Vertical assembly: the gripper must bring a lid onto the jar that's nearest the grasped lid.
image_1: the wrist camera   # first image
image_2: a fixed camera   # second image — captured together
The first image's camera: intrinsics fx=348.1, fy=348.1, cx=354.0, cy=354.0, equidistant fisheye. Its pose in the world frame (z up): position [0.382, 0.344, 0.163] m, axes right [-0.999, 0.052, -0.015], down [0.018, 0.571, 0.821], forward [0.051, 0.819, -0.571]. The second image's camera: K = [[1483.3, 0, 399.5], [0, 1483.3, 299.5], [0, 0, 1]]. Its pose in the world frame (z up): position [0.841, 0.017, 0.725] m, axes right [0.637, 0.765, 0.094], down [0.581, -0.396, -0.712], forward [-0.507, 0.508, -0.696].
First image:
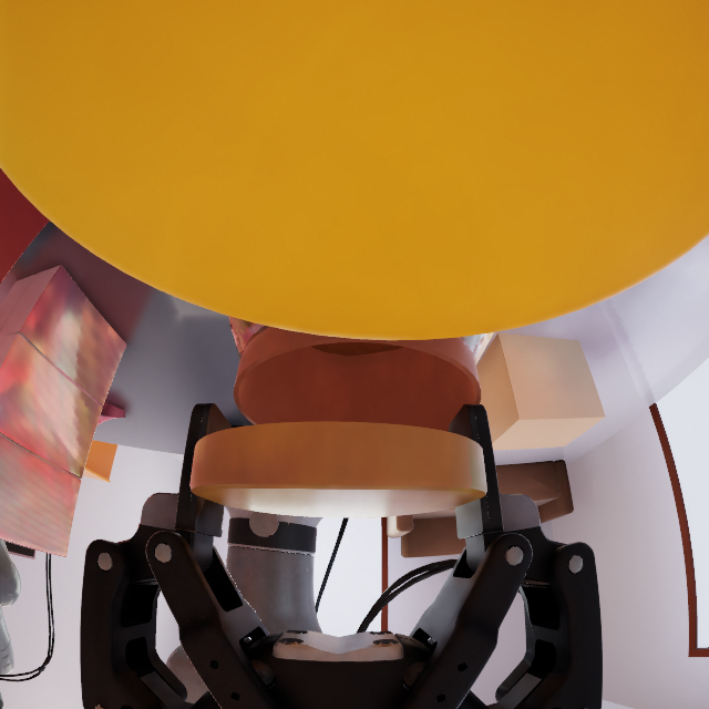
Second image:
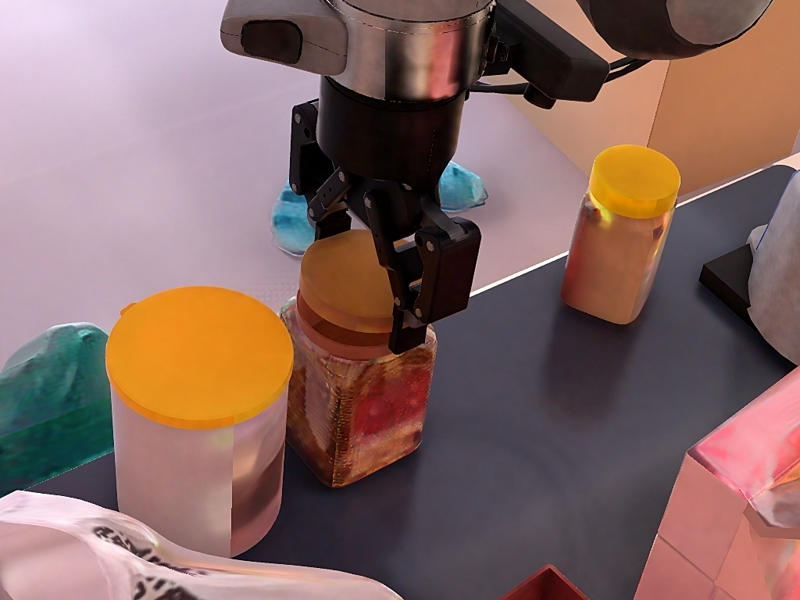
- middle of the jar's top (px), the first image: [357, 413]
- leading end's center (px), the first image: [338, 468]
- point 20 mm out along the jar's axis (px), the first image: [356, 477]
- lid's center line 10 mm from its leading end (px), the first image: [338, 503]
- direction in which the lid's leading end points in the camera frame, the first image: [-0.01, -0.86, 0.51]
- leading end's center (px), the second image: [367, 286]
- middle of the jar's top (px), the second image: [359, 302]
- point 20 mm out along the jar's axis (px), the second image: [362, 277]
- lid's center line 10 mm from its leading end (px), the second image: [369, 273]
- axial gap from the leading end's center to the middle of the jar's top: 17 mm
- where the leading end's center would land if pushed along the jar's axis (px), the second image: [364, 307]
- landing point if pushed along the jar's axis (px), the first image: [340, 413]
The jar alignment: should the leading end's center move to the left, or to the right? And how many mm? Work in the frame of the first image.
right, 5 mm
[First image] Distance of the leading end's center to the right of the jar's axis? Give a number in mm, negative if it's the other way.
-5
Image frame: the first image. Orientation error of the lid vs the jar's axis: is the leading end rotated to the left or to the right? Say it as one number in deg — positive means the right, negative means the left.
-1
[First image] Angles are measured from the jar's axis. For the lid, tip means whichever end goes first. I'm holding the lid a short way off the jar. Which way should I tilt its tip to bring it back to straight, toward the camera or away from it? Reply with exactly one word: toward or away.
away
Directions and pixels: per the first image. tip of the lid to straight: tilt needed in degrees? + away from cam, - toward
+4°
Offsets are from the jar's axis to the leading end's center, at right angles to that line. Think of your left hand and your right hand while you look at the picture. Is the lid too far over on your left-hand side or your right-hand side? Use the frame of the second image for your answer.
It's too far over on the right-hand side.
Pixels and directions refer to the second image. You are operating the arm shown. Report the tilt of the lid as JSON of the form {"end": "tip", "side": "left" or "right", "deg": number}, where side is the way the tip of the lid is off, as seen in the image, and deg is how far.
{"end": "tip", "side": "left", "deg": 2}
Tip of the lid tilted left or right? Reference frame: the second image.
Left
